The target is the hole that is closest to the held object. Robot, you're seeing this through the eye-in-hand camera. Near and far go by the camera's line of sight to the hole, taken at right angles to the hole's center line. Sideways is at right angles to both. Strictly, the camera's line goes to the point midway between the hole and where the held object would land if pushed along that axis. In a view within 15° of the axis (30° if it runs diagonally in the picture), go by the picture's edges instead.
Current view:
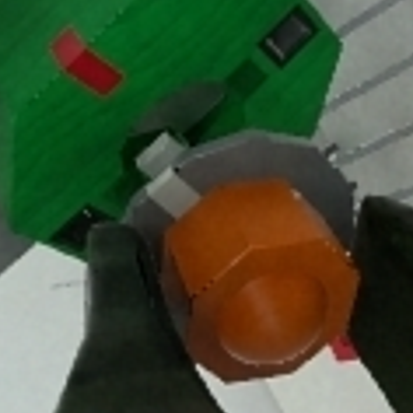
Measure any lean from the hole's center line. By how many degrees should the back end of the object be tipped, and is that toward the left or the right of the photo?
4°, toward the right.
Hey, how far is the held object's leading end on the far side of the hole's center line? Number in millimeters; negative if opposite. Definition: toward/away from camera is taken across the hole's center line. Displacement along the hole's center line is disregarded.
3
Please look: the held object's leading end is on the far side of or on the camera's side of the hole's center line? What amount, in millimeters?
far side, 3 mm
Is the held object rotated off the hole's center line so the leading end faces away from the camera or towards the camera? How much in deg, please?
away, 20°
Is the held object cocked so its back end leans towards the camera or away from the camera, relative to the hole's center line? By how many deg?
towards, 20°
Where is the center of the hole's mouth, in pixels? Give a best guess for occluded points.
(184, 136)
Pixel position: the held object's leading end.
(213, 198)
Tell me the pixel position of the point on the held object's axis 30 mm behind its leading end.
(269, 308)
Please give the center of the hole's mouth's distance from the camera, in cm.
14.6 cm
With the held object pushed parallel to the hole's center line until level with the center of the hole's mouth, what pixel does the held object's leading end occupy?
(181, 152)
